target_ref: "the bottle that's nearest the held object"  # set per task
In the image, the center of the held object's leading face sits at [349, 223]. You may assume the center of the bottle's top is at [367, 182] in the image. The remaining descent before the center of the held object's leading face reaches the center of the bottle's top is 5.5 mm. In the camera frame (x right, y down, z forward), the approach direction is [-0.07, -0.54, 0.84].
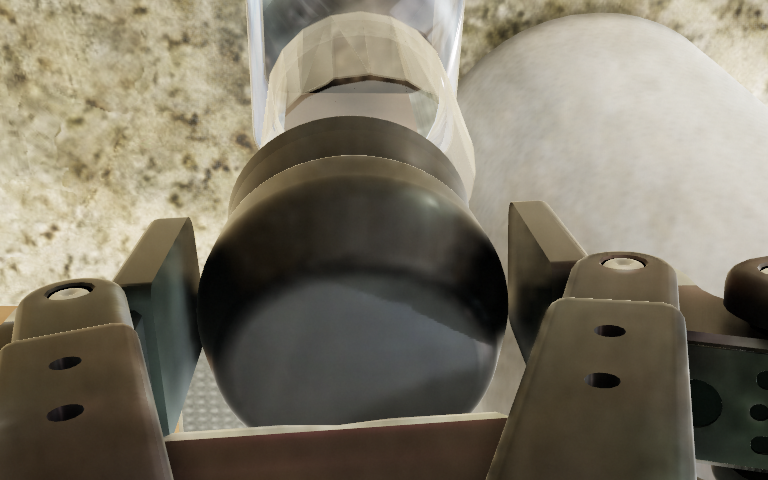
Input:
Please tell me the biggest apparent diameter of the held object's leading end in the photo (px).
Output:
241
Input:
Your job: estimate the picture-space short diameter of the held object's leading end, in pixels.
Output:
200
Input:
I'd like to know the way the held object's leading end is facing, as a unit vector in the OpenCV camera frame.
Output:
[-0.06, -0.57, 0.82]
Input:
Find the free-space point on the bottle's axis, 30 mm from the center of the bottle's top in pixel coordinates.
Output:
[377, 267]
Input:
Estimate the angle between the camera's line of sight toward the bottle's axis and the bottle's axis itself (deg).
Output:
29
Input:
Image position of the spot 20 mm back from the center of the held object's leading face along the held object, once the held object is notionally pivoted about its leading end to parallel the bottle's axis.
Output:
[353, 282]
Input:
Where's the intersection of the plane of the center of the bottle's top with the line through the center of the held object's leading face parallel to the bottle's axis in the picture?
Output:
[348, 209]
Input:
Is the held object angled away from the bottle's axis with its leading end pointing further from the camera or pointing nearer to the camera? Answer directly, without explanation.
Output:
nearer
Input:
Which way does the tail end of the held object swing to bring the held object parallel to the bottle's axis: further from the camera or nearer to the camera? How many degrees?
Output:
2 degrees nearer
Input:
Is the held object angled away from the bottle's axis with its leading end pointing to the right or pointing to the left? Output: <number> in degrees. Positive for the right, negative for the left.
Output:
1
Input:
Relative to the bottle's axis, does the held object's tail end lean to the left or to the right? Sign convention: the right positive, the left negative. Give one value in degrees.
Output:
-1
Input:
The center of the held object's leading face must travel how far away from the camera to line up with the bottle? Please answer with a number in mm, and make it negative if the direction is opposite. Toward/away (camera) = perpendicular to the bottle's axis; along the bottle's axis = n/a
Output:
-6
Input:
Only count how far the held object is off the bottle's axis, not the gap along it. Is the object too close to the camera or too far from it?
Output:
Too far
